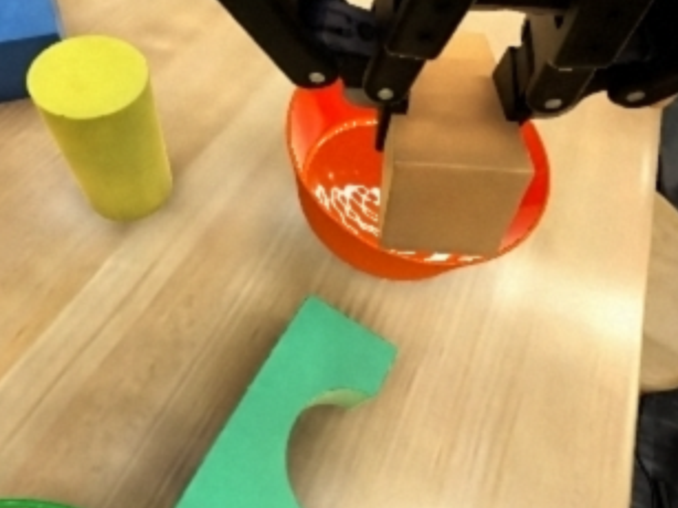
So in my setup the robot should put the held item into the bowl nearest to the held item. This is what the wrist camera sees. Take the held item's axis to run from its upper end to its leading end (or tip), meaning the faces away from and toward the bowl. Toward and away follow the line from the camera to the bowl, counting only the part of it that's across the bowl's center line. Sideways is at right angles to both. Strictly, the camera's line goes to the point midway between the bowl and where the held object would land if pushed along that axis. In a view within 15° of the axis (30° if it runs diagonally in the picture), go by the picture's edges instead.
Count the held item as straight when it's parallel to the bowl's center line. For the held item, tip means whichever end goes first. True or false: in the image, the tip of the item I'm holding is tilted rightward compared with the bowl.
True
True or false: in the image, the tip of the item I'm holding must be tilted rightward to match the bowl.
False
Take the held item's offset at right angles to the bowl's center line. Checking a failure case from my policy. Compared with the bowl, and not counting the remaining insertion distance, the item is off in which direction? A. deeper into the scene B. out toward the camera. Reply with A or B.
B
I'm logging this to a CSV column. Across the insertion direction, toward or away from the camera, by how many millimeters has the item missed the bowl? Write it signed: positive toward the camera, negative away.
27.4
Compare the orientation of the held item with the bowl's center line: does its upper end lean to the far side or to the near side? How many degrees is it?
7° to the far side
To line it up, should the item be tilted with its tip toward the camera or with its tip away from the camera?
Tilt it 7° with its tip away from the camera.
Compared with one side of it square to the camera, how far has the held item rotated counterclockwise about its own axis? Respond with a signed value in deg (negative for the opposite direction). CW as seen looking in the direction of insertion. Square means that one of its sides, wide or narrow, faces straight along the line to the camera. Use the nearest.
14
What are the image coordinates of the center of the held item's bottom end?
(426, 172)
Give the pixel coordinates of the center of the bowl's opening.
(422, 137)
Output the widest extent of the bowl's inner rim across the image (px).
269
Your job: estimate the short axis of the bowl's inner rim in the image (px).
199
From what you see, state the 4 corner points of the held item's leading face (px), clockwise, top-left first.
(377, 109), (462, 115), (494, 258), (378, 250)
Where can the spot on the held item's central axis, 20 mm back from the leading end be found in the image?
(436, 132)
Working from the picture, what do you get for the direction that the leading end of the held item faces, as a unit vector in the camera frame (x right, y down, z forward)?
[-0.03, 0.71, 0.70]
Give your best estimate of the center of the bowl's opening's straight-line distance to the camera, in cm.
20.8 cm
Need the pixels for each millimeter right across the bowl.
2.3
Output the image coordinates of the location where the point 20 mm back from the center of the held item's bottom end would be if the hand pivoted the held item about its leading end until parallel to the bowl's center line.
(446, 141)
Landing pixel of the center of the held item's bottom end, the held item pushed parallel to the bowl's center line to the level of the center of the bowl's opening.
(415, 190)
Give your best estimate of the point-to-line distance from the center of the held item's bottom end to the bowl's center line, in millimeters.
28.9
